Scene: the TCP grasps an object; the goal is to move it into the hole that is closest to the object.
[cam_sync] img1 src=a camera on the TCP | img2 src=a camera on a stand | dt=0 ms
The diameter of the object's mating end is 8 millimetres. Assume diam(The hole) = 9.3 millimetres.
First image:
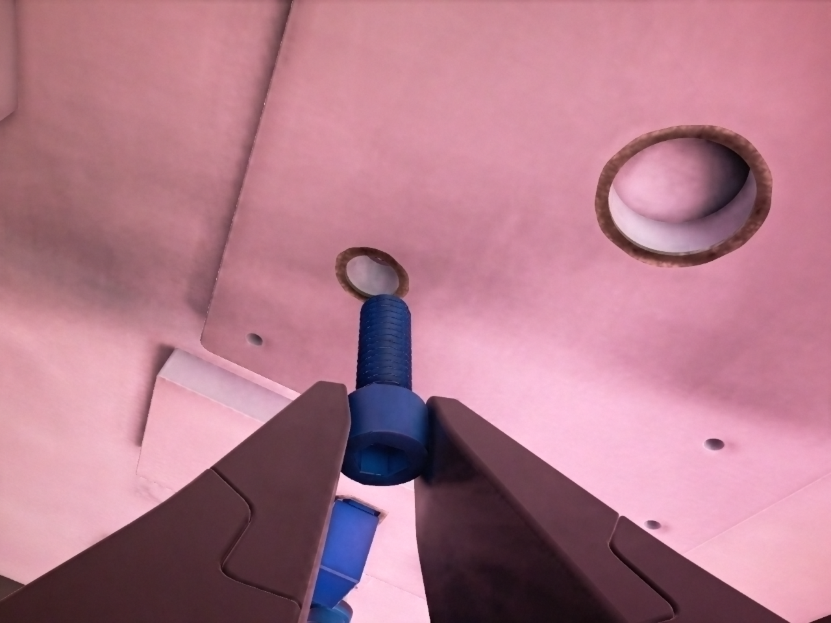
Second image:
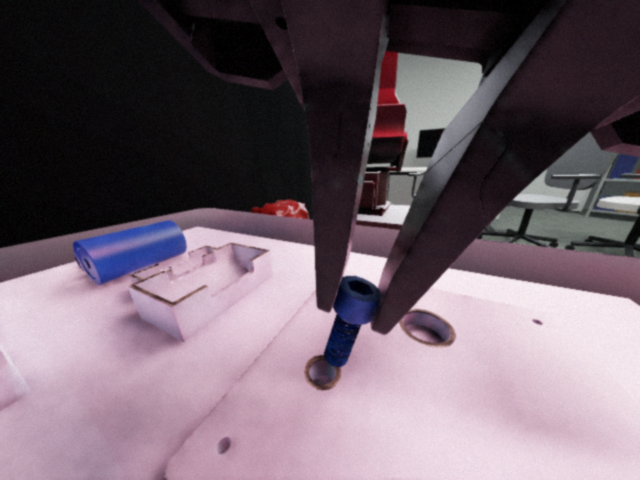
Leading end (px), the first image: (385, 313)
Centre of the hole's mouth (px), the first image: (371, 277)
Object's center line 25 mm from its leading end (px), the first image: (382, 442)
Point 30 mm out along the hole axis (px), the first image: (310, 417)
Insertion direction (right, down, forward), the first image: [0.24, -0.67, 0.70]
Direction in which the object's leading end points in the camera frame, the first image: [-0.02, -0.69, 0.73]
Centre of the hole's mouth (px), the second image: (322, 371)
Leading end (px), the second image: (335, 356)
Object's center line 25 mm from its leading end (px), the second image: (357, 295)
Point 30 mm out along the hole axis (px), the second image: (320, 299)
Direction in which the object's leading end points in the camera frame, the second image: [-0.23, 0.91, 0.35]
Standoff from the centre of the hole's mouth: 7 mm
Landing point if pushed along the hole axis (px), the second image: (335, 372)
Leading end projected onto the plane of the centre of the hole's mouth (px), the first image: (397, 283)

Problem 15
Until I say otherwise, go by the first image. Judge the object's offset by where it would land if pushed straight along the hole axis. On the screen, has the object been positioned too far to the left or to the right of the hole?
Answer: It has been positioned too far to the right.

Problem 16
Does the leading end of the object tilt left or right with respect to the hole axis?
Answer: Left

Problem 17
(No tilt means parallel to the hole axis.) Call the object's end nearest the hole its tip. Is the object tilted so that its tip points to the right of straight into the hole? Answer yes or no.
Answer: no

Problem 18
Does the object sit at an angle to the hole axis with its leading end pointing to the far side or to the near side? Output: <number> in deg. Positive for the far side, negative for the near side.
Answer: 5

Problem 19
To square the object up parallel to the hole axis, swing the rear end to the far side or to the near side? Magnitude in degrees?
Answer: Far side, 5°
